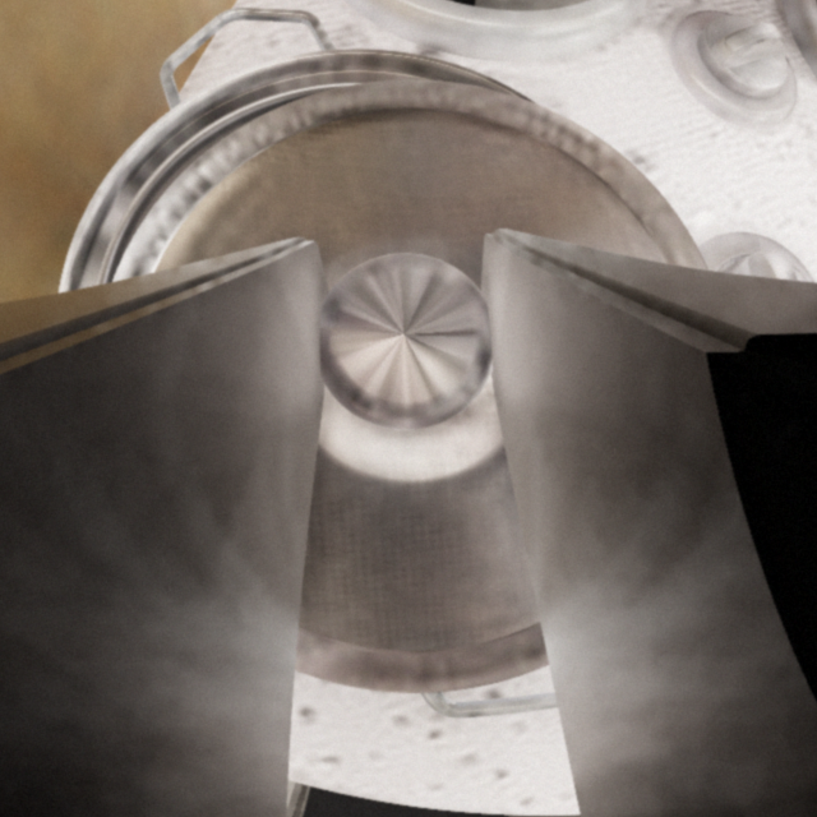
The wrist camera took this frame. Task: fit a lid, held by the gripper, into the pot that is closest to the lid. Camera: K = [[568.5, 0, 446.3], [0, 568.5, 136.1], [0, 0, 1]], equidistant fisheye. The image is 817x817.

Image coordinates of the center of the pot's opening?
[351, 299]
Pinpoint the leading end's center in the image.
[408, 361]
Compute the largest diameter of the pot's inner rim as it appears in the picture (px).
593
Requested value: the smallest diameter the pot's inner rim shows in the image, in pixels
564
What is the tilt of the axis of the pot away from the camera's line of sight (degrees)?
17
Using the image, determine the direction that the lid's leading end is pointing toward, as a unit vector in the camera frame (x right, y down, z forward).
[-0.03, 0.53, 0.84]
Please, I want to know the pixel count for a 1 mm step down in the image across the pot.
6.2
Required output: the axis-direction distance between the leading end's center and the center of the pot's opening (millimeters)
6.4
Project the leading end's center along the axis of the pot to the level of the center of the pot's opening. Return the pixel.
[407, 369]
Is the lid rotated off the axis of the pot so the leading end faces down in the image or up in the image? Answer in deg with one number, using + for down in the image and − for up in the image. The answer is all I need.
-1
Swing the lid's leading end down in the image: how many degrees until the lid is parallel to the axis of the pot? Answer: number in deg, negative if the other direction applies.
1
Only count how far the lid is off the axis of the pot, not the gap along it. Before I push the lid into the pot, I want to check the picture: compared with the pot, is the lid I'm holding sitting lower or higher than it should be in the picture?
lower
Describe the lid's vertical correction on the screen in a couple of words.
Move it up
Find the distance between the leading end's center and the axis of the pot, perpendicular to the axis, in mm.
13.6
